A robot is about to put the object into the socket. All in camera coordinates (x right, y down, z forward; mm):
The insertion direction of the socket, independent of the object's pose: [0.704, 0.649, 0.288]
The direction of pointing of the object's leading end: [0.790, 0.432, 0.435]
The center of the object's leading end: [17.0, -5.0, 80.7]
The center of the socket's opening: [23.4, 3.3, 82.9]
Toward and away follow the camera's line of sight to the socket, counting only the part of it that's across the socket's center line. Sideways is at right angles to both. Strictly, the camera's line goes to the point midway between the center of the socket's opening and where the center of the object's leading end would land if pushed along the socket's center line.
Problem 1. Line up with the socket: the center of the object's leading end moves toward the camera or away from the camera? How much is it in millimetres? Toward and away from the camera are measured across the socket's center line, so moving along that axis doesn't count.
Toward, 1.3 mm

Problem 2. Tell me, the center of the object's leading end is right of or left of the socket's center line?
Right

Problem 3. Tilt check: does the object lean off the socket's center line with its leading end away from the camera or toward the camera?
Away

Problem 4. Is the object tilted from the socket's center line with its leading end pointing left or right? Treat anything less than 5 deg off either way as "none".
Right
